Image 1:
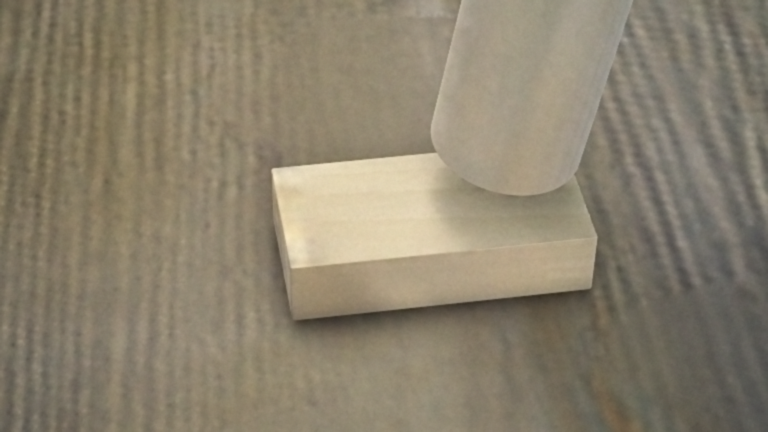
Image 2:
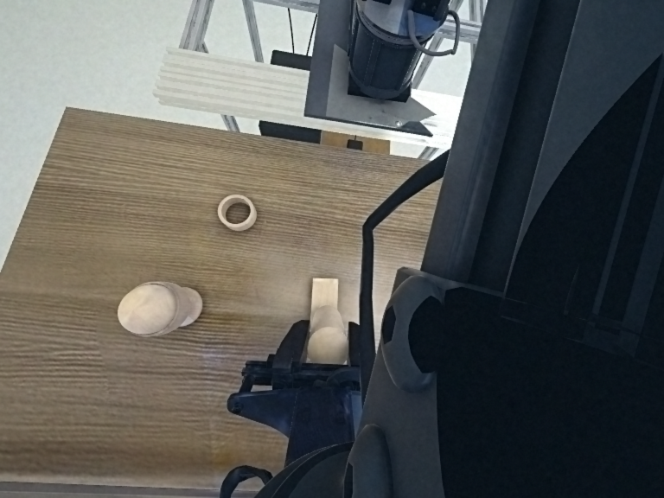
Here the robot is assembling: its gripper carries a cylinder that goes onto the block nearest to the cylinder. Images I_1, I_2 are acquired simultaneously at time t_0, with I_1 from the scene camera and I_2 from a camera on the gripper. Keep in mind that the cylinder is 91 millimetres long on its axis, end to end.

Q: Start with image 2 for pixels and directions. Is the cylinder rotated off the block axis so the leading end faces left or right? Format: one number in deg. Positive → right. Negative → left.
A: +4
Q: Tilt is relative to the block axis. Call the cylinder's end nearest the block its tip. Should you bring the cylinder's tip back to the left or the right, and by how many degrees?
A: The left, 4°
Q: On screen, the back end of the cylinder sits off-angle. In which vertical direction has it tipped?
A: Down
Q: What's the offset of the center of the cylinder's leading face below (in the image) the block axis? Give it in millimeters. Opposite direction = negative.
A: +15
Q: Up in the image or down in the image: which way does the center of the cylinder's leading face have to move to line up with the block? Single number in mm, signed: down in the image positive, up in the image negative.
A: -15
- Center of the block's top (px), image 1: x=431, y=201
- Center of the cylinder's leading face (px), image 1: x=505, y=141
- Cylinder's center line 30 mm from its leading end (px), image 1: x=540, y=22
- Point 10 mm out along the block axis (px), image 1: x=433, y=163
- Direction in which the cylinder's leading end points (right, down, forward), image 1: [-0.16, 0.70, 0.70]
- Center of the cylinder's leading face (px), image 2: x=327, y=319
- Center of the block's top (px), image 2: x=324, y=304
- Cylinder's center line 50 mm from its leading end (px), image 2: x=327, y=332
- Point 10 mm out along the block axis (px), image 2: x=325, y=305
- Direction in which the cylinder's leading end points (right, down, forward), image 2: [-0.03, 0.07, 1.00]
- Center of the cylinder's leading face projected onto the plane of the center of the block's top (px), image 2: x=326, y=318
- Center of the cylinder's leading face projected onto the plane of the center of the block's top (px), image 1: x=502, y=185
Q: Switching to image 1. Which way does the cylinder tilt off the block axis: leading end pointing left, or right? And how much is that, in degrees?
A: Left, 9°
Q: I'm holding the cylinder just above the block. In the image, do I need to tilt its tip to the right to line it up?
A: Yes
